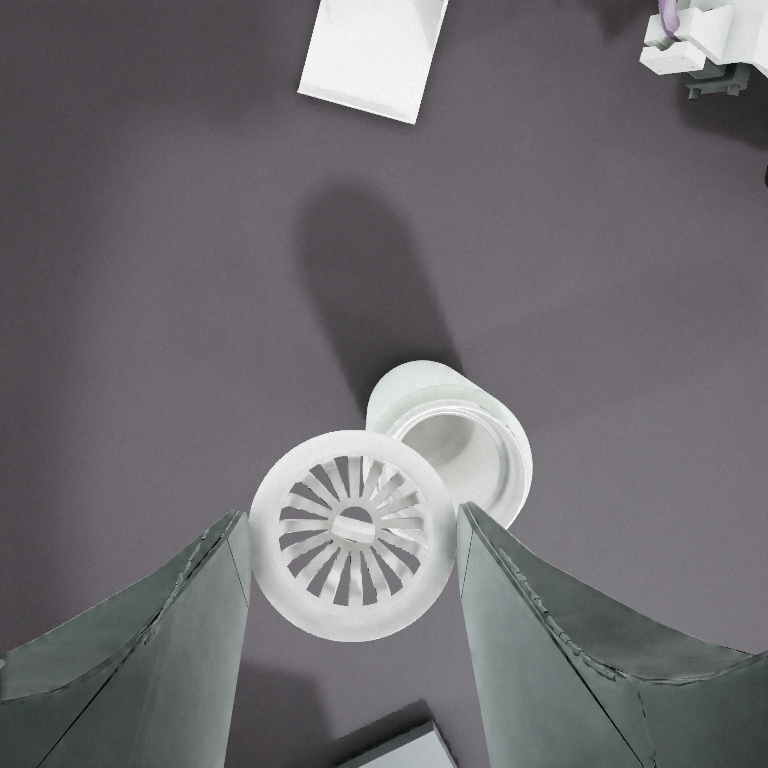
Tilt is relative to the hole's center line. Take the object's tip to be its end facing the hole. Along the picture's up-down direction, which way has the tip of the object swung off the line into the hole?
Downward
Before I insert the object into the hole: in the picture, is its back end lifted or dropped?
Lifted
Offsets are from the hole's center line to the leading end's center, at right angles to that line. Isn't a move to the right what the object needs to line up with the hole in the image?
Yes
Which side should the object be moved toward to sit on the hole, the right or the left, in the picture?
right
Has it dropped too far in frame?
No
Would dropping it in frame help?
Yes
